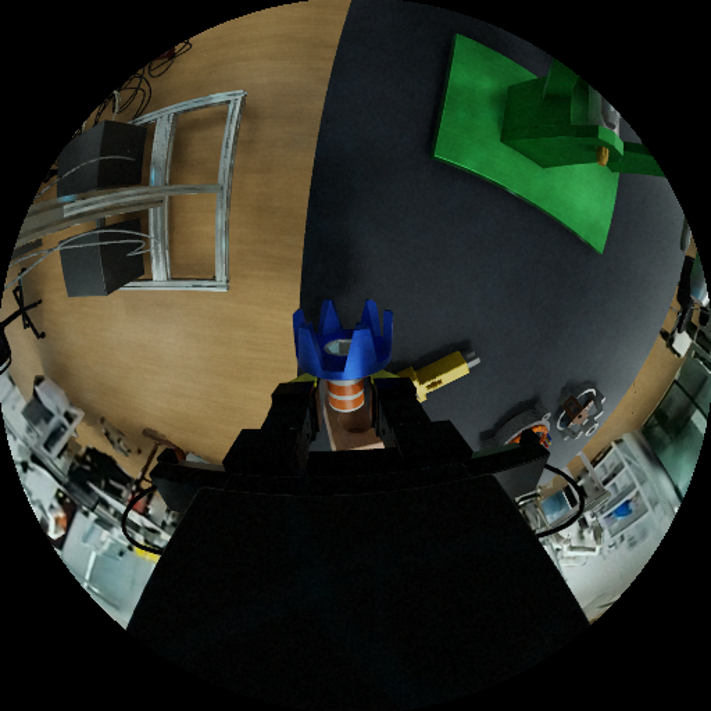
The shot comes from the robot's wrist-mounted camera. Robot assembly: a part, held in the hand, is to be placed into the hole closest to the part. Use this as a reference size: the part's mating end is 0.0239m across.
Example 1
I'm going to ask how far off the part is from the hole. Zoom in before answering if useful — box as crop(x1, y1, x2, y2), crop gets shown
crop(200, 250, 440, 490)
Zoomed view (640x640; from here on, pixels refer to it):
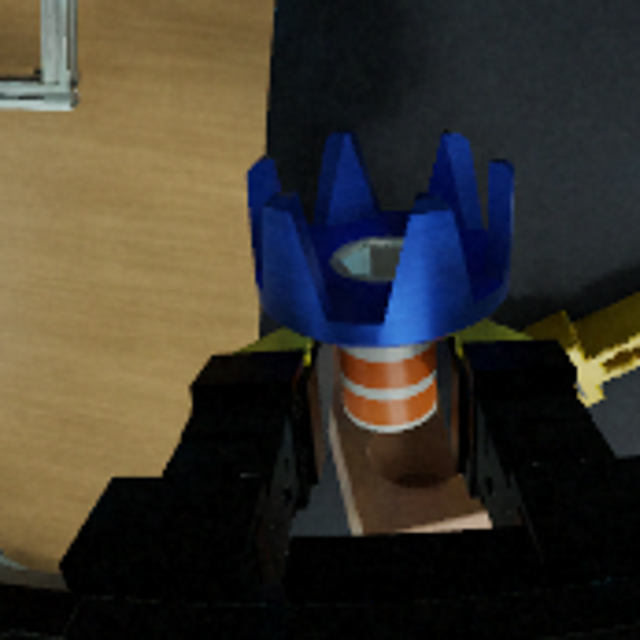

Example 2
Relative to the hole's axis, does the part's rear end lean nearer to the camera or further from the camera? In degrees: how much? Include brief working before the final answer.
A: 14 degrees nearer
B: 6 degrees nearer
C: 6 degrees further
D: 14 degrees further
If it were straight, the part would be seen about 46° from end-on
It's seen about 52° from end-on
Its rear end leans 52 - 46 = 6° further from the camera, so its leading end points nearer to the camera
=> C

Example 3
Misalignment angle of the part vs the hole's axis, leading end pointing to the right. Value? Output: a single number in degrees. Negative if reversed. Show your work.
Leading end at (390, 402)
50 mm back along its center line: (380, 221)
If it were straight, that would be at (382, 232)
The difference has a component of 1.7 px to the left
At about 4.62 px/mm, that's 1.7 / 4.62 = 0.4 mm
Its rear end leans asin(0.4 / 50) = 0° that way
=> 0

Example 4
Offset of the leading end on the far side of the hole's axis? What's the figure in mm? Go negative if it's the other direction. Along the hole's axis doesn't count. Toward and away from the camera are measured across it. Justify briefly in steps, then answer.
Leading end at (390, 402), hole at (417, 449)
Gap along the axis ≈ 21.0 mm
Pushed straight in, it lands at (393, 455)
Its miss has a component of 5.2 px nearer to the camera
Scale that way ≈ 2.65 px/mm
Offset = 5.2 / 2.65 = 2.0 mm
=> -2.0

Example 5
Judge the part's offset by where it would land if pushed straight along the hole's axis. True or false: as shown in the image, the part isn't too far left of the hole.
False

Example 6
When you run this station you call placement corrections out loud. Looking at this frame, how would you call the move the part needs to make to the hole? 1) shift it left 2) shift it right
2
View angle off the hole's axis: 42 degrees
